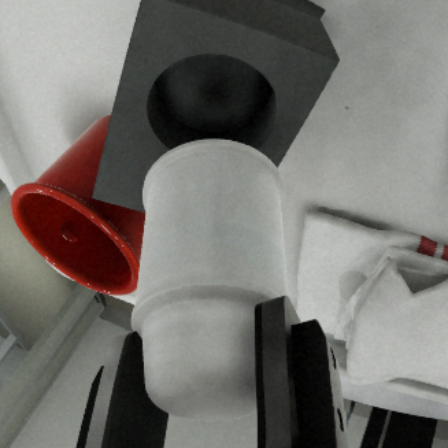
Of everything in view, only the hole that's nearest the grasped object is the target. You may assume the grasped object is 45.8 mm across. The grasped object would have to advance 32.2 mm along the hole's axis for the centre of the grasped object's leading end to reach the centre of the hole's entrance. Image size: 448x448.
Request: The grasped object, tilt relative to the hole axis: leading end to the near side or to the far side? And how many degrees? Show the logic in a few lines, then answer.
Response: If it were straight, the grasped object would be seen about 45° from end-on
It's seen about 42° from end-on
Its tail end leans 45 - 42 = 3° to the near side, so its leading end points to the far side
Answer: Far side, 3°
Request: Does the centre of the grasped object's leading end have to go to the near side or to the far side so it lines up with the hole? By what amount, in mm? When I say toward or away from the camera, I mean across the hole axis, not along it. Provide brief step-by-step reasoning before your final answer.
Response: Leading end at (214, 196), hole at (212, 113)
Gap along the axis ≈ 32.2 mm
Pushed straight in, it lands at (216, 136)
Its miss has a component of 23.5 px to the far side
Scale that way ≈ 2.21 px/mm
Offset = 23.5 / 2.21 = 10.6 mm
Answer: Near side, 10.6 mm
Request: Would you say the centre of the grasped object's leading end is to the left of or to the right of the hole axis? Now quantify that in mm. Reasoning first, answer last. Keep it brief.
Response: Leading end at (214, 196), hole at (212, 113)
Gap along the axis ≈ 32.2 mm
Pushed straight in, it lands at (216, 136)
Its miss has a component of 6.0 px right
Scale that way ≈ 2.71 px/mm
Offset = 6.0 / 2.71 = 2.2 mm
Answer: Right, 2.2 mm
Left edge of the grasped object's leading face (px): (143, 194)
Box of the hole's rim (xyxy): [146, 54, 277, 163]
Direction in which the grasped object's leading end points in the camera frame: [0.09, -0.68, 0.73]
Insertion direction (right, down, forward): [0.11, -0.71, 0.69]
